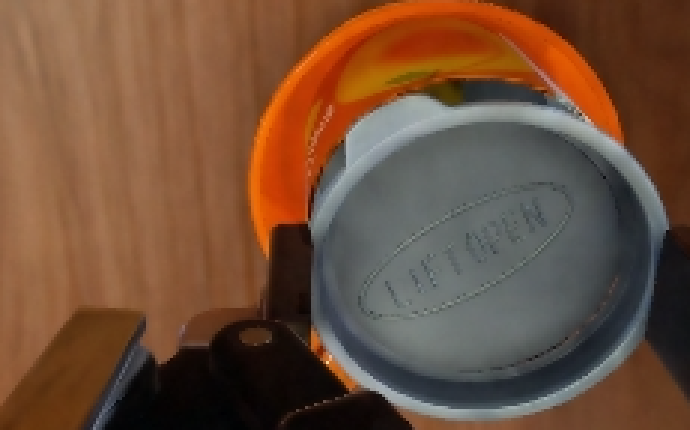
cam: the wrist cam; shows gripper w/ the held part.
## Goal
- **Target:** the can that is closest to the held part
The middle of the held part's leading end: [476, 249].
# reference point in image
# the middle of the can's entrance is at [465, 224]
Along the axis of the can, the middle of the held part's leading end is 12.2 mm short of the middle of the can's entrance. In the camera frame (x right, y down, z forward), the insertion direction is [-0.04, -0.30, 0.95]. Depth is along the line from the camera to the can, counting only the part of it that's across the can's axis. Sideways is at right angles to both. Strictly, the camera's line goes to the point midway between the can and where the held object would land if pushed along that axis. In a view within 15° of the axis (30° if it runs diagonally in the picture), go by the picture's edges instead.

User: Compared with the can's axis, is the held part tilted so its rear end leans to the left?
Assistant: Yes

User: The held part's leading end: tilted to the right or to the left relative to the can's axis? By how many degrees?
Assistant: 3 deg right

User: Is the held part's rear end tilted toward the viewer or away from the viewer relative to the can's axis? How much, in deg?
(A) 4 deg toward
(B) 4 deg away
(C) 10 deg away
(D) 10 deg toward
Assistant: B

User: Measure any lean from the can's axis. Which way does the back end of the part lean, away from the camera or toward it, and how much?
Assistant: Away from the camera, 4 degrees.

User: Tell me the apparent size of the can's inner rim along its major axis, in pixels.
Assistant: 308

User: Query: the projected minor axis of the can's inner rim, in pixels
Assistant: 275

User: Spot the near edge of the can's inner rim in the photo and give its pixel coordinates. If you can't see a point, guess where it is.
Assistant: [407, 88]

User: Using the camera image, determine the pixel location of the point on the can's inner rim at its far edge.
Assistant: [517, 347]

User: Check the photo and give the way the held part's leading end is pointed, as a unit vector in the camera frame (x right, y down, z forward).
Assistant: [-0.03, -0.38, 0.92]

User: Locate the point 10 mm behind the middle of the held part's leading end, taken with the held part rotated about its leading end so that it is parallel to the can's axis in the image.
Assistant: [487, 274]

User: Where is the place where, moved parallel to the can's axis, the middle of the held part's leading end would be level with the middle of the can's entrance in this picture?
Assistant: [465, 222]

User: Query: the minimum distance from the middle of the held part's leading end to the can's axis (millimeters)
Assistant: 0
